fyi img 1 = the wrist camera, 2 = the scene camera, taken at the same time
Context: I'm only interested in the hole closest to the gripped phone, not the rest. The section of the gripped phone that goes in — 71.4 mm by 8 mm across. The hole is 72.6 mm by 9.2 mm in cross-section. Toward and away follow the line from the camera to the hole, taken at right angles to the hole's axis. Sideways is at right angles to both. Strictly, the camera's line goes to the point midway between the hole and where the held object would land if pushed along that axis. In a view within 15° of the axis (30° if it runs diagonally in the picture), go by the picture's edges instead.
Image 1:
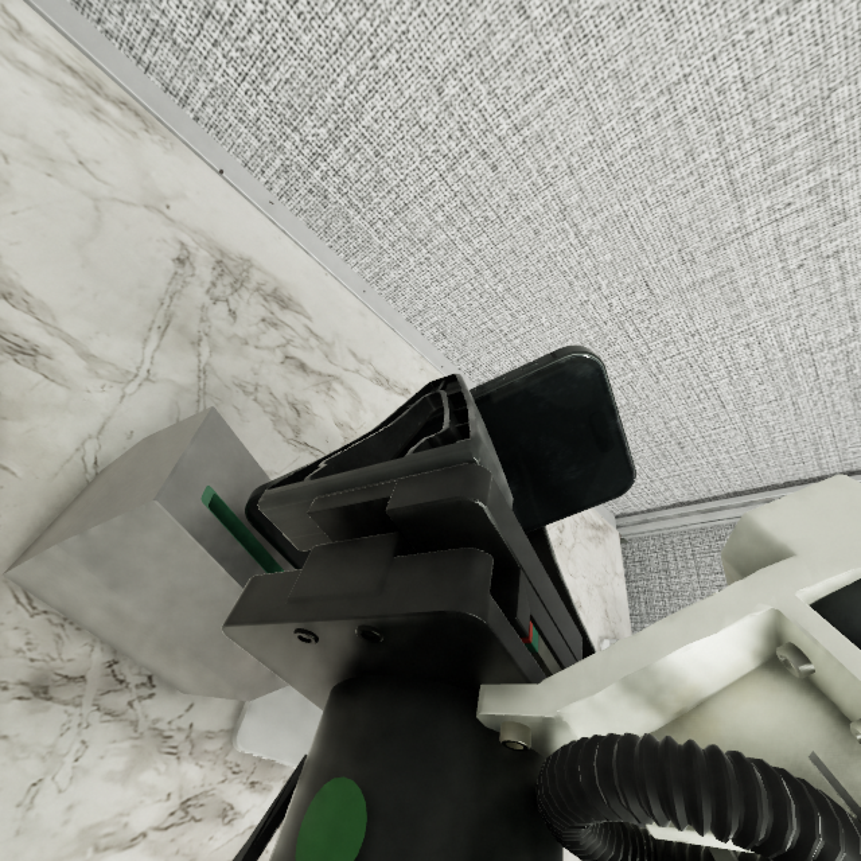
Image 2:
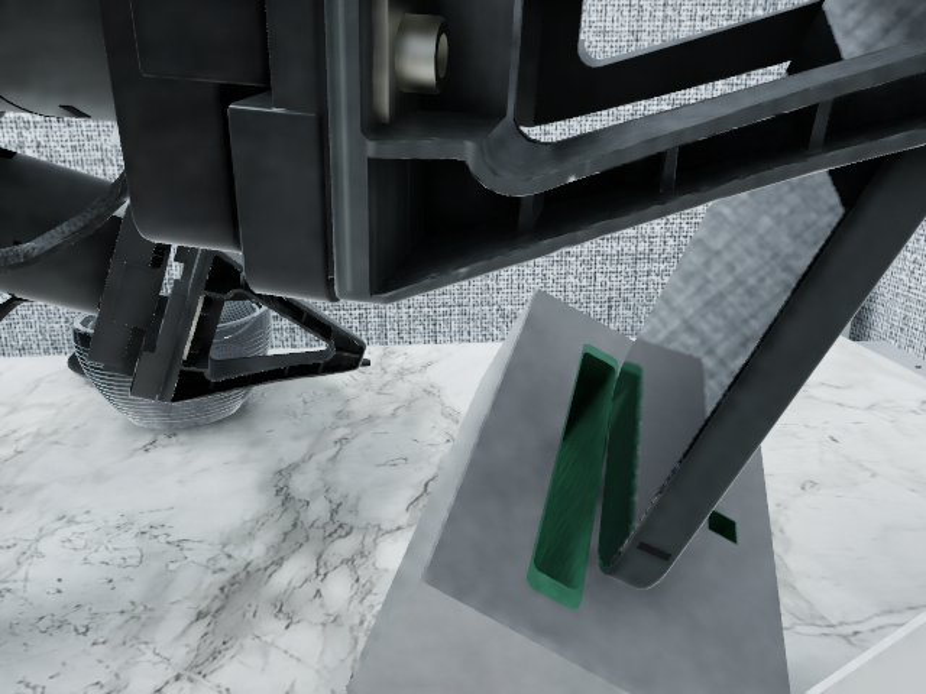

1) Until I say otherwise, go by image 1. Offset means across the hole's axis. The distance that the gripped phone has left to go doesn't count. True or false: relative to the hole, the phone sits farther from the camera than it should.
True
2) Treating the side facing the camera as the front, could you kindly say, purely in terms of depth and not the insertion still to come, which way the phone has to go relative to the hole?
Toward the front
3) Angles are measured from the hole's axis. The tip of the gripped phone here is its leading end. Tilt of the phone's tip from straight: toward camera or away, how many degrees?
Away, 7°
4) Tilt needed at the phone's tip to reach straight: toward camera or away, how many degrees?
Toward, 7°
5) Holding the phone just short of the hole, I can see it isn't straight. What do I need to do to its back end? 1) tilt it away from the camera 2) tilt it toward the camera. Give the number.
1
